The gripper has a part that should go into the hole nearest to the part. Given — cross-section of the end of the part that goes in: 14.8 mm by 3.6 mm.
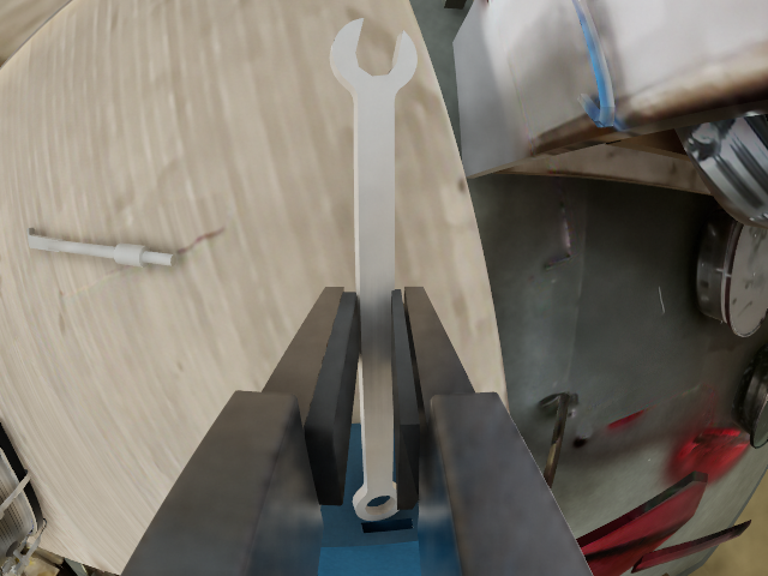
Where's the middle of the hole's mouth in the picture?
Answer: x=386, y=525
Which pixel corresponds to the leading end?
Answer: x=379, y=515
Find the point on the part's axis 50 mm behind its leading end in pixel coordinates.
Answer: x=375, y=381
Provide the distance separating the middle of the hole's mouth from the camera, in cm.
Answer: 11.2 cm
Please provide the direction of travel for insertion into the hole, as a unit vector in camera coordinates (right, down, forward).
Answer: [0.11, 0.97, 0.22]
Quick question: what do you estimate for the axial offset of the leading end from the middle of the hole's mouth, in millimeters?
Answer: 1 mm
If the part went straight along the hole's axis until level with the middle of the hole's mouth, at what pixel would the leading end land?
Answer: x=379, y=518
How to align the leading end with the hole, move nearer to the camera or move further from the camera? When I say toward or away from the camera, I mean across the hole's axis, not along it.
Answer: nearer
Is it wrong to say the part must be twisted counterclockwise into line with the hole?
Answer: Yes
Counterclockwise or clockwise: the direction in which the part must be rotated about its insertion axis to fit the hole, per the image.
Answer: clockwise
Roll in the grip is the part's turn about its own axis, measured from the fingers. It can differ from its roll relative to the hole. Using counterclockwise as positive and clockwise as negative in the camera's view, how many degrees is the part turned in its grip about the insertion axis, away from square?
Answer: +17°
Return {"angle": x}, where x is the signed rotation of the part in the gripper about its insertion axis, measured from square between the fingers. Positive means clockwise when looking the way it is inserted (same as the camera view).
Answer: {"angle": -17}
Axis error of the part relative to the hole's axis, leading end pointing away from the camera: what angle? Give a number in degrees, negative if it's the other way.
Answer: +4
